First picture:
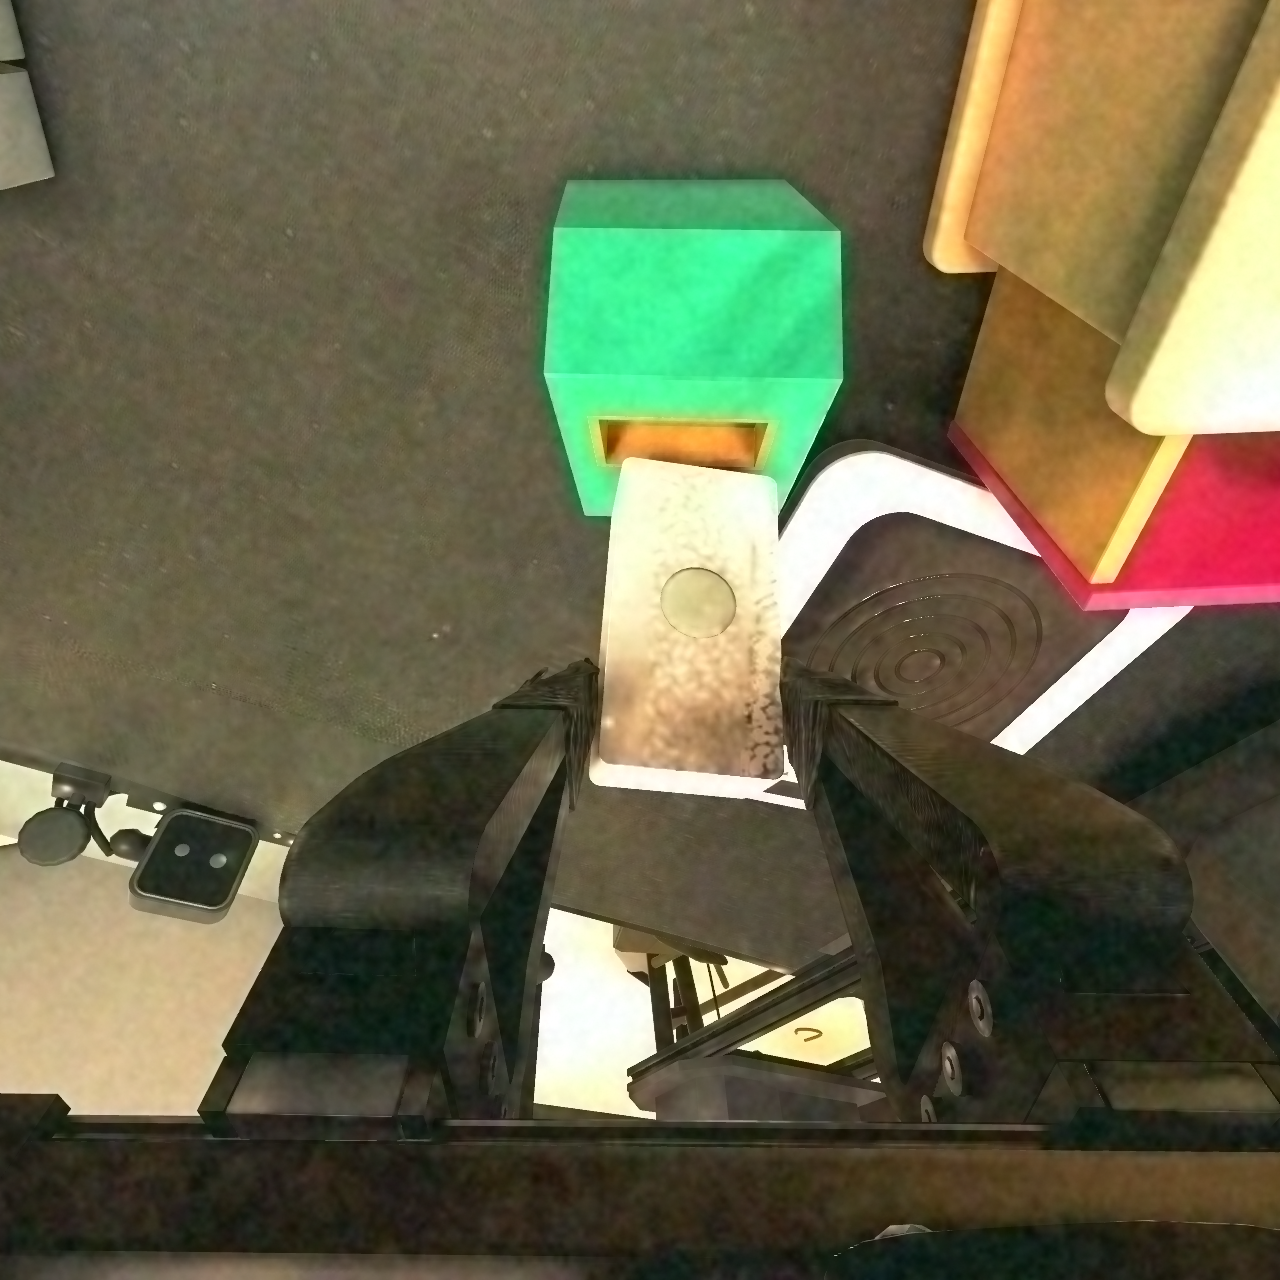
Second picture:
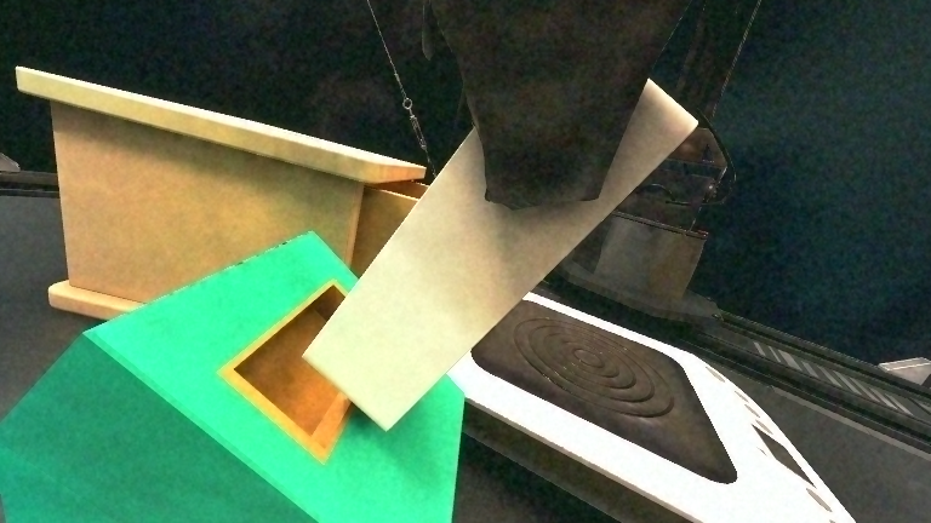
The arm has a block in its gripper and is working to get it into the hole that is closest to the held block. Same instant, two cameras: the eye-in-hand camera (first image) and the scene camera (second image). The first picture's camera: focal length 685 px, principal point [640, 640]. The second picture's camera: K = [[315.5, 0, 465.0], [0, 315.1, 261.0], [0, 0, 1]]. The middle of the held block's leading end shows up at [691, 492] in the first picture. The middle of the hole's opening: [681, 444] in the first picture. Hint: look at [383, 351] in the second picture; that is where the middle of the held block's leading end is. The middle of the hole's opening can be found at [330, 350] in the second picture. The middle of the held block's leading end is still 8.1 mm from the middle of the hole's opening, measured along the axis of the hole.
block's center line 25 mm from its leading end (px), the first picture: [687, 584]
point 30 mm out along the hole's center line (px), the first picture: [677, 569]
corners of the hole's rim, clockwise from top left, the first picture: [598, 419], [768, 423], [754, 467], [605, 463]
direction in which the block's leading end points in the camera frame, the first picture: [0.06, -0.92, 0.39]
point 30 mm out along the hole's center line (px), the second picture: [425, 279]
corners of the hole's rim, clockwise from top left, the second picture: [233, 369], [333, 284], [386, 339], [324, 449]
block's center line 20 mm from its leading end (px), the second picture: [432, 295]
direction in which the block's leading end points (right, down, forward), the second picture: [-0.63, 0.71, 0.32]
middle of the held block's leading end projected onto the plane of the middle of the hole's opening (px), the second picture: [360, 367]
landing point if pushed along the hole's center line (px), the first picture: [691, 461]

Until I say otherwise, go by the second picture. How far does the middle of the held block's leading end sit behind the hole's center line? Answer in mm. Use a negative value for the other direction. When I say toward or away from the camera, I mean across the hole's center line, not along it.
5.0

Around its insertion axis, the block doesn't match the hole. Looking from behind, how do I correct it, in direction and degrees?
Counter-clockwise by 10°

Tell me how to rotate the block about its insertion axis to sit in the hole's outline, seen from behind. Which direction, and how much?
Counterclockwise, 10 degrees

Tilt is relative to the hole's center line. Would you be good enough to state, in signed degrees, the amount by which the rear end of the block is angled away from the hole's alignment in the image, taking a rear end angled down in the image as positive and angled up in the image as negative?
-12°

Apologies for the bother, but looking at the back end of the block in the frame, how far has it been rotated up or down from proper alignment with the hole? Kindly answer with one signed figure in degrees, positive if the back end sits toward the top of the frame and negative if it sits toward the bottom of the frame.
+12°

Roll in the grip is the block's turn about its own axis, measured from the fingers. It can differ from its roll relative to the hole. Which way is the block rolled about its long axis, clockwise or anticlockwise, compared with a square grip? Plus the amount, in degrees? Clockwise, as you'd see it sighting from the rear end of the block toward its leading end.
9 degrees clockwise

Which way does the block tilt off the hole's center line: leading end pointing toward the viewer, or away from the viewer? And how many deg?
4 degrees away

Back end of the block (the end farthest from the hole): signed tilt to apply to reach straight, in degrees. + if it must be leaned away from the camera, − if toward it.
4°

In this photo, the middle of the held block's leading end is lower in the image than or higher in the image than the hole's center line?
lower

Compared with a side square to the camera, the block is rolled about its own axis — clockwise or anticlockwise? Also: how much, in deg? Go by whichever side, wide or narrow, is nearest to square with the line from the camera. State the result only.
1 degree clockwise

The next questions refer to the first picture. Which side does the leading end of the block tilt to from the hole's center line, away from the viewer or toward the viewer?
away

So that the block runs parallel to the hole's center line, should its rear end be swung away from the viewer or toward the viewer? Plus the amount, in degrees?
12 degrees away
